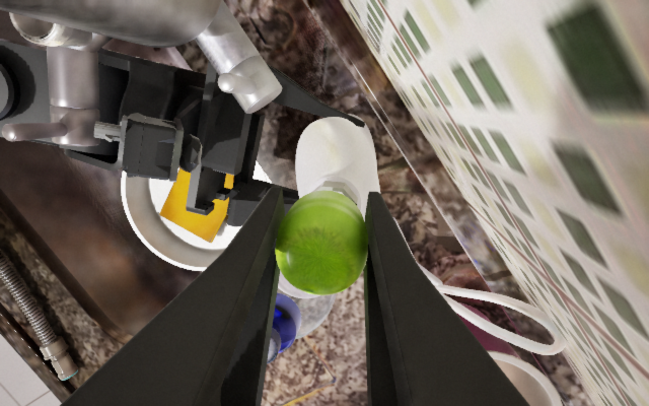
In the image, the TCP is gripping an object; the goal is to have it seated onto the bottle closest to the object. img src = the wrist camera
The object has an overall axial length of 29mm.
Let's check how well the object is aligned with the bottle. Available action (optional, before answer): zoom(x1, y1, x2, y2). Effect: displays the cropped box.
zoom(270, 140, 420, 290)
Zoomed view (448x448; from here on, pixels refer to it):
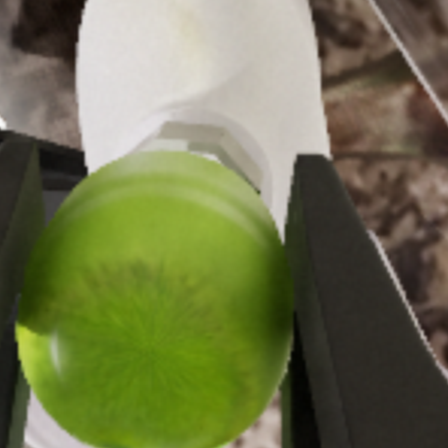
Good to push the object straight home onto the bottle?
Not yet. Swing the object's back end 2.8° to the left and 4.5° away from the viewer, pivoting on its leading end. Then slide it straight on.
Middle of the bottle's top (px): (181,215)
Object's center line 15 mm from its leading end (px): (157,306)
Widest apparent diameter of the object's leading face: 240 px
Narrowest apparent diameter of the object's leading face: 232 px
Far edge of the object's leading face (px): (124,376)
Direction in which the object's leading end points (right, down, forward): [0.04, -0.18, 0.98]
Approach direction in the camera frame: [0.11, -0.23, 0.97]
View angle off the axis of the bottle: 16.0°
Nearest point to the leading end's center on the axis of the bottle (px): (160,270)
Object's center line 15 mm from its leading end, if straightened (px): (146,314)
